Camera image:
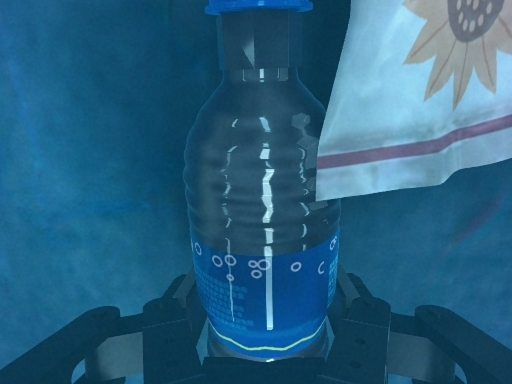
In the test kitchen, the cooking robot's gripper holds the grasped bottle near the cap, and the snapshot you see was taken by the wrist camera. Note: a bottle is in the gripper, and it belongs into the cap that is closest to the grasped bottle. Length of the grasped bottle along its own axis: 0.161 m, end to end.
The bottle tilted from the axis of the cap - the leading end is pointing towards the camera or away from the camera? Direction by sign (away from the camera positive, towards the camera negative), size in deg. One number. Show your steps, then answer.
If it were straight, the bottle would be seen about 86° from end-on
It's seen about 83° from end-on
Its back end leans 86 - 83 = 3° towards the camera, so its leading end points away from the camera
So: 3

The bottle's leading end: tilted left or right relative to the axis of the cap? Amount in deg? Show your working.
Leading end at [258, 16]
50 mm back along its center line: [262, 173]
If it were straight, that would be at [262, 170]
The difference has a component of 0.4 px right
At about 2.76 px/mm, that's 0.4 / 2.76 = 0.1 mm
Its back end leans asin(0.1 / 50) = 0° that way
So: 0°

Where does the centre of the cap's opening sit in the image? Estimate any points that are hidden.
[258, 11]

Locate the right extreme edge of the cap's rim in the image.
[299, 9]

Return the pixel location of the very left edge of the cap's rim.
[217, 13]

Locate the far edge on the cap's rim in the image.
[258, 14]

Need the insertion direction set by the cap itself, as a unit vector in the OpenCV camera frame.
[-0.03, -0.91, -0.42]

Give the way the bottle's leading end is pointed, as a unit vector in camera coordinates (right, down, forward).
[-0.03, -0.93, -0.36]

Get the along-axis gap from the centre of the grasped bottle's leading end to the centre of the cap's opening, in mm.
1.4

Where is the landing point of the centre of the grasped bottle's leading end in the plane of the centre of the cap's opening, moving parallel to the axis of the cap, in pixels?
[258, 10]
